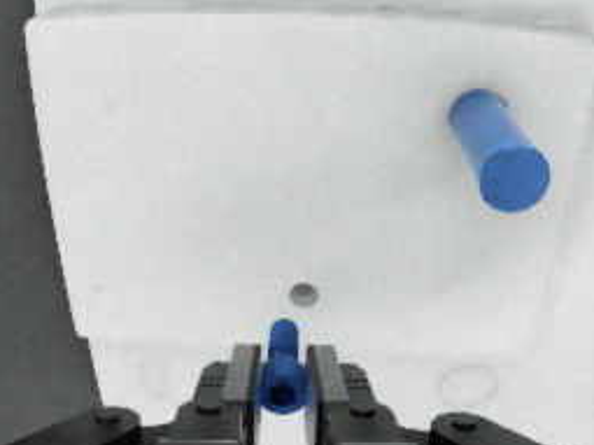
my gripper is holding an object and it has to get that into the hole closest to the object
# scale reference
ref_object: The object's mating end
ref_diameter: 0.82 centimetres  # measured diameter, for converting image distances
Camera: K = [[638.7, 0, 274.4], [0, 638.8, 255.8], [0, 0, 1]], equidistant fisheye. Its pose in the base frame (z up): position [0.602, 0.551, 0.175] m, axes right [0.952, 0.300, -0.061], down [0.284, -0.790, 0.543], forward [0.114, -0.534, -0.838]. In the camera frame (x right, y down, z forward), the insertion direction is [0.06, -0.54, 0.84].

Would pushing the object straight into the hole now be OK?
Not yet. Tilt the object's tail end 6° farther from the camera, pivoting on its leading end. Move the object 0.005 m right. Then slide it straight in.
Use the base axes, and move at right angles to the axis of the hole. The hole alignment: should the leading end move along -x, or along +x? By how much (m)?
0.005 m +x
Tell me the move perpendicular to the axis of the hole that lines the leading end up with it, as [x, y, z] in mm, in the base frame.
[4.9, 1.6, 0.0]
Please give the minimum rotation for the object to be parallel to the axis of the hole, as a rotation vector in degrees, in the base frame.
[6, 0, 0]
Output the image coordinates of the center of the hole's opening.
(304, 295)
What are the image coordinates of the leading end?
(284, 330)
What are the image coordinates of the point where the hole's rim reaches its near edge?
(305, 283)
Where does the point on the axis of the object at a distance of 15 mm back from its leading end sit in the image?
(283, 362)
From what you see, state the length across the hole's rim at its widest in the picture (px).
30
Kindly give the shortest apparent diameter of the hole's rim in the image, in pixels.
24
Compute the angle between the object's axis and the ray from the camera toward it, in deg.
34
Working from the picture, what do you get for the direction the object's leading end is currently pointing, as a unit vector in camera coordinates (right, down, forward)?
[0.03, -0.45, 0.89]
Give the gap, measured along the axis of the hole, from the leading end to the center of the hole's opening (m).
0.017
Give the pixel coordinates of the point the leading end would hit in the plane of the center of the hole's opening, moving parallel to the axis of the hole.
(287, 295)
